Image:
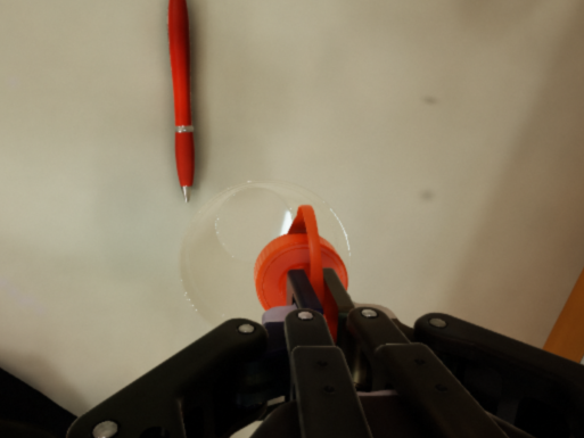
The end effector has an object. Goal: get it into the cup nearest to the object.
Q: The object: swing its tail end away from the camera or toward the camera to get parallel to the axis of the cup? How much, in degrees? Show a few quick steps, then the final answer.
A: Leading end at [297, 271]
10 mm back along its center line: [301, 280]
If it were straight, that would be at [301, 280]
The difference has a component of 0.1 px away from the camera
At about 2.06 px/mm, that's 0.1 / 2.06 = 0.0 mm
Its tail end leans asin(0.0 / 10) = 0° that way
=> 0°

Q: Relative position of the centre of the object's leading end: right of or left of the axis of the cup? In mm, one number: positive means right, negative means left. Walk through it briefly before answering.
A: Leading end at [297, 271], cup at [264, 265]
Gap along the axis ≈ 25.0 mm
Pushed straight in, it lands at [290, 253]
Its miss has a component of 27.9 px right
Scale that way ≈ 1.9 px/mm
Offset = 27.9 / 1.9 = 14.7 mm
=> 14.7

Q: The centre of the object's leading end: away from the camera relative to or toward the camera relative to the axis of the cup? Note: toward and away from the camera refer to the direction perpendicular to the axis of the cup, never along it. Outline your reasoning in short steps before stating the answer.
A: Leading end at [297, 271], cup at [264, 265]
Gap along the axis ≈ 25.0 mm
Pushed straight in, it lands at [290, 253]
Its miss has a component of 3.6 px toward the camera
Scale that way ≈ 1.78 px/mm
Offset = 3.6 / 1.78 = 2.0 mm
=> toward

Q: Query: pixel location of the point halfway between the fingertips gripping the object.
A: [308, 290]

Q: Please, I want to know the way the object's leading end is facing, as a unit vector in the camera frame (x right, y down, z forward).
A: [-0.01, -0.29, 0.96]

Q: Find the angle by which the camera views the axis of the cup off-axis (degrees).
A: 22
